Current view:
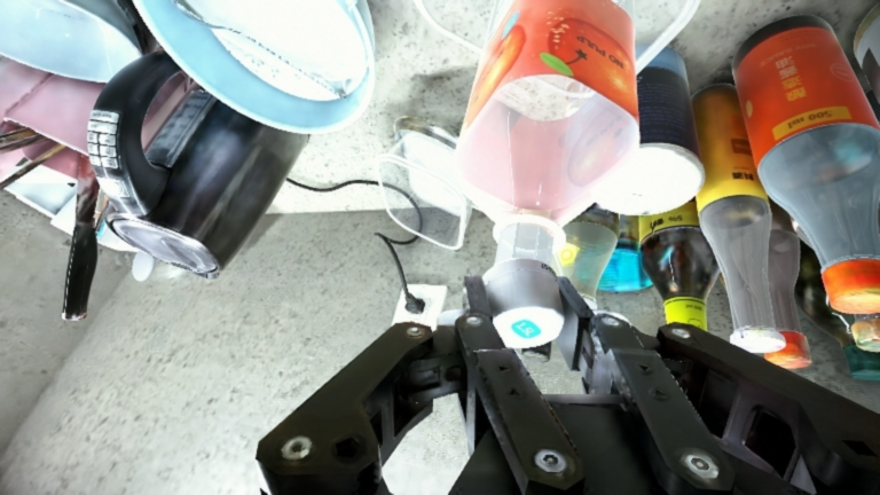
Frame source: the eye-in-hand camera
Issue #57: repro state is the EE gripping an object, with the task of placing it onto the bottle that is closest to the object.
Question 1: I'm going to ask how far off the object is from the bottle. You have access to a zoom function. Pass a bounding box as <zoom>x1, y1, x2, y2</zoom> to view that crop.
<zoom>470, 220, 600, 350</zoom>
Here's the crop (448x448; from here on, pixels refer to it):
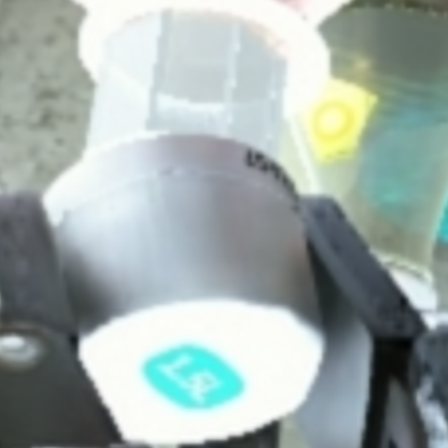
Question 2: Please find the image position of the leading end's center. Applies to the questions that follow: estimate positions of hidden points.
[165, 218]
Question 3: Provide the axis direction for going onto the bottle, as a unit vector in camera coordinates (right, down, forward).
[0.22, -0.84, 0.49]
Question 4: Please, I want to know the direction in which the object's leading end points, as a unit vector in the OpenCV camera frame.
[0.00, -0.72, 0.69]
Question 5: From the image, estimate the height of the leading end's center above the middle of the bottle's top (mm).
9.2
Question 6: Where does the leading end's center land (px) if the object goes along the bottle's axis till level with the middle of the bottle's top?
[174, 152]
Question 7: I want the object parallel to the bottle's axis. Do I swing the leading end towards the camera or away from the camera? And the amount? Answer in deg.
12 degrees towards
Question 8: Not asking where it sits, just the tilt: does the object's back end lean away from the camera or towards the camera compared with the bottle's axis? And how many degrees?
12 degrees towards
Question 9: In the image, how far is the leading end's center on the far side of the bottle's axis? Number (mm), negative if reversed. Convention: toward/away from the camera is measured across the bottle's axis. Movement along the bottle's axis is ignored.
-7.7
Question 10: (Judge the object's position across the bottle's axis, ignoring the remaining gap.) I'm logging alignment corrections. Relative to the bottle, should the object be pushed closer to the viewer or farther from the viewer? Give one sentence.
It should be pushed farther from the viewer.
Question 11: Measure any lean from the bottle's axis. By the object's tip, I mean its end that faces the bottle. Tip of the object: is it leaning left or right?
Left.
